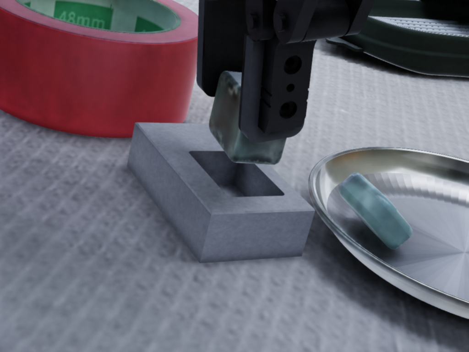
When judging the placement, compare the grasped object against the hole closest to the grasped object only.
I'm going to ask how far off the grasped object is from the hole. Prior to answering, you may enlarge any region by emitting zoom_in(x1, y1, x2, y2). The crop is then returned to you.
zoom_in(140, 90, 300, 250)
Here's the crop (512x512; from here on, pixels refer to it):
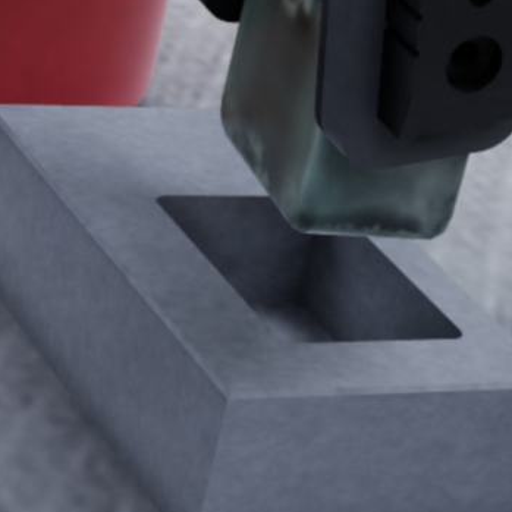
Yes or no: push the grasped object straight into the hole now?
No. Roll the grasped object 7 degrees counterclockwise, as seen from its top. Then guide it straight in.
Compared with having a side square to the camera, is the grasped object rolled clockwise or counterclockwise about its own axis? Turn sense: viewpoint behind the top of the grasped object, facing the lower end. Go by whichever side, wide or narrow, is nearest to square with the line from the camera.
counterclockwise
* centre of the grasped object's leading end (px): (326, 187)
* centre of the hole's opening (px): (305, 265)
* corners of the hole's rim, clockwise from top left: (150, 195), (325, 196), (468, 338), (282, 343)
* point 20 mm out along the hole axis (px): (344, 109)
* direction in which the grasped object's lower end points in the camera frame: [-0.22, 0.88, 0.42]
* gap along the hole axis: 10.3 mm
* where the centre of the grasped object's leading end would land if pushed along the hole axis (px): (306, 266)
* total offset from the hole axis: 0.4 mm
